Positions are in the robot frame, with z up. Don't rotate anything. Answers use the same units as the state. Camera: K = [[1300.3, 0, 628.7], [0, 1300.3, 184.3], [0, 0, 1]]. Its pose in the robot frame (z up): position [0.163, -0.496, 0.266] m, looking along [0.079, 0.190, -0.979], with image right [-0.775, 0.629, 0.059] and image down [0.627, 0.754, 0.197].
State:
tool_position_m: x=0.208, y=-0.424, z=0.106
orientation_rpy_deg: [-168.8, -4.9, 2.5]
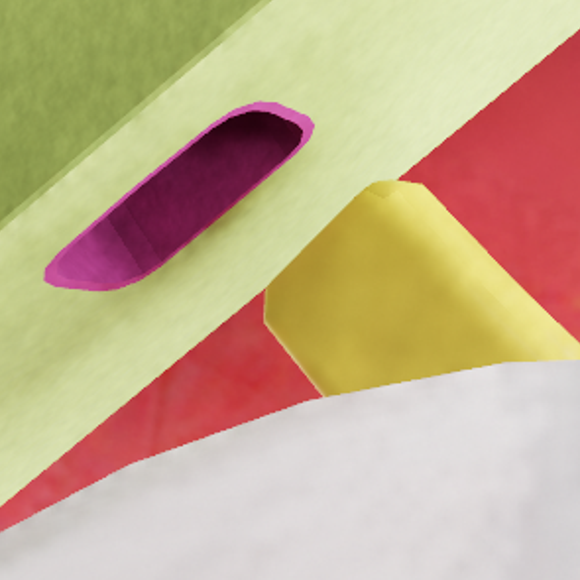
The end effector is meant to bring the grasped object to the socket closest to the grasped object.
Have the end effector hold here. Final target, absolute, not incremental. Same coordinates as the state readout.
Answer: x=0.208, y=-0.424, z=0.106
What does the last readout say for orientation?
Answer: [-168.8, -4.9, 2.5]
